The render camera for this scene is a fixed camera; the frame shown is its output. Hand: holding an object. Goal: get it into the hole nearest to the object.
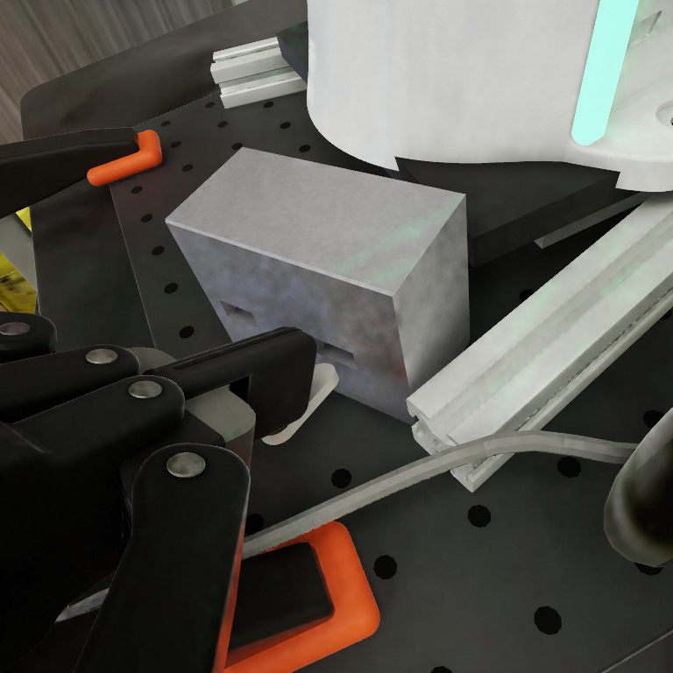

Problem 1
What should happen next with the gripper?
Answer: Tilt the object's rear end 6° to the right and 8° further from the camera, pivoting on its leading end. Turn it 15° clockwise, as seen from its rear end. Shift the object 1.6 mm further from the camera. Then push it straight in.
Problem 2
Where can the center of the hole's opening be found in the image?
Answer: (334, 353)
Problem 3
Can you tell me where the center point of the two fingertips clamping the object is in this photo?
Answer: (299, 368)
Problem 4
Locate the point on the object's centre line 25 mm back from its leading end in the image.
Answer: (266, 437)
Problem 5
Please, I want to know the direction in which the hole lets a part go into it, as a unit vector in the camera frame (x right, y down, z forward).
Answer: [0.54, -0.72, 0.44]
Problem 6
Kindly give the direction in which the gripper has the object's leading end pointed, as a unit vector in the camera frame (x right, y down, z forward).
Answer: [0.58, -0.60, 0.55]
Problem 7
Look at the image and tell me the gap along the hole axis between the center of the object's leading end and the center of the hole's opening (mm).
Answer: 4.7 mm
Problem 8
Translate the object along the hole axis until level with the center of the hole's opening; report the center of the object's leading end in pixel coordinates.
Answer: (340, 354)
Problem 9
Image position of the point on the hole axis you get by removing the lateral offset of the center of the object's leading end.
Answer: (324, 367)
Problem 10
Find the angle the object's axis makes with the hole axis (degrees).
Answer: 9°
